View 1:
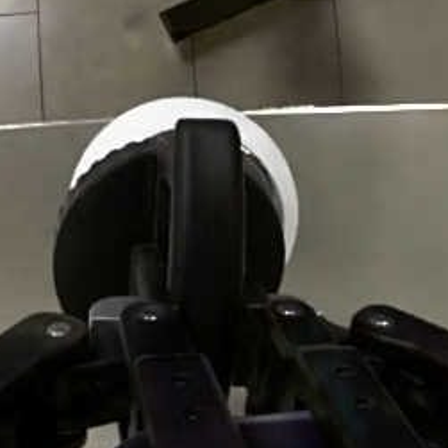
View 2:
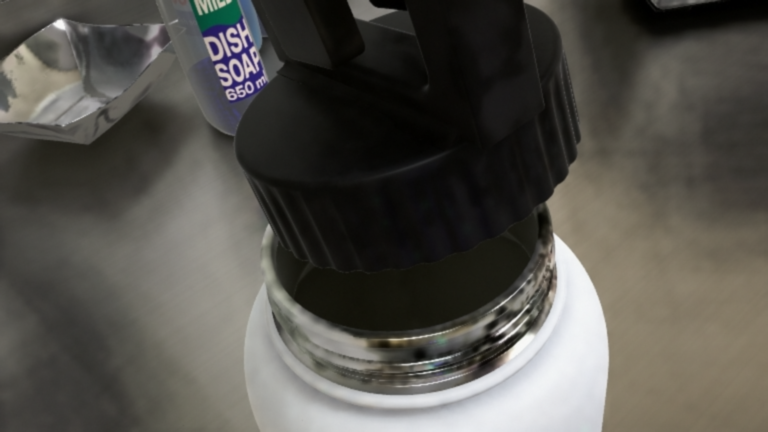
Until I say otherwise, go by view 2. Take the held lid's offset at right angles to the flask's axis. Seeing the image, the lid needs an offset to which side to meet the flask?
The left

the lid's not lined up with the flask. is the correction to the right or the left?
to the left

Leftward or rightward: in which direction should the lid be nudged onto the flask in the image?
Leftward

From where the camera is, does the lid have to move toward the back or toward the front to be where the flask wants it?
front

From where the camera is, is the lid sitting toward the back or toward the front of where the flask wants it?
back

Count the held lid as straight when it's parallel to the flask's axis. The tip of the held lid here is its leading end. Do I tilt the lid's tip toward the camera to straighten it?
No.

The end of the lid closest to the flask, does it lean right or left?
It leans right.

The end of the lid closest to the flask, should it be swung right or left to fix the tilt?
It should be swung left.
